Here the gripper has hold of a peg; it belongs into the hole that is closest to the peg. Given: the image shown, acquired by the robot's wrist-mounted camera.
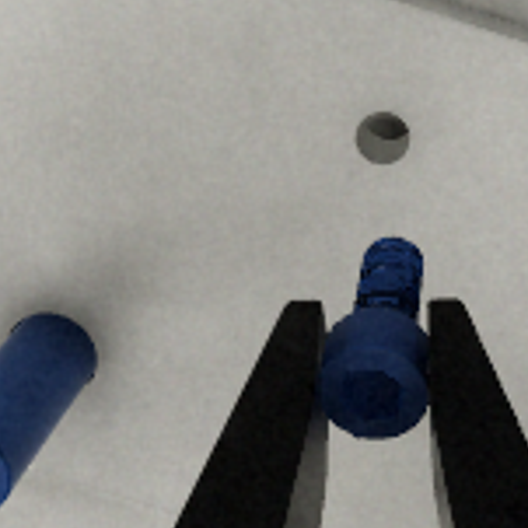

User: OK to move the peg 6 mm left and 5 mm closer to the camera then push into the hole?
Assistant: No. Swing the peg's back end 7° closer to the camera, pivoting on its leading end. Then make that move, and push it straight in.
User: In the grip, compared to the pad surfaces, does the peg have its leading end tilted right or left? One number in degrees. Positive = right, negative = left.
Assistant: 4
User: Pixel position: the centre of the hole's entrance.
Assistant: [382, 138]
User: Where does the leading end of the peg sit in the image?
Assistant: [393, 260]
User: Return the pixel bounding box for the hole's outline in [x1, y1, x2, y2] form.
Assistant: [355, 112, 409, 164]
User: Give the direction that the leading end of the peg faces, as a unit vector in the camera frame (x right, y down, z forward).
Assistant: [0.10, -0.39, 0.92]
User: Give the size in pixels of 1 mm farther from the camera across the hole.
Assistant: 5.8
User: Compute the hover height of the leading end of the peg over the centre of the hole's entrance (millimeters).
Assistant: 36
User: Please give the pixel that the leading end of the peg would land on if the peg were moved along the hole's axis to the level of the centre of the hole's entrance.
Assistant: [409, 175]
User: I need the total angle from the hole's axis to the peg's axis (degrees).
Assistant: 7
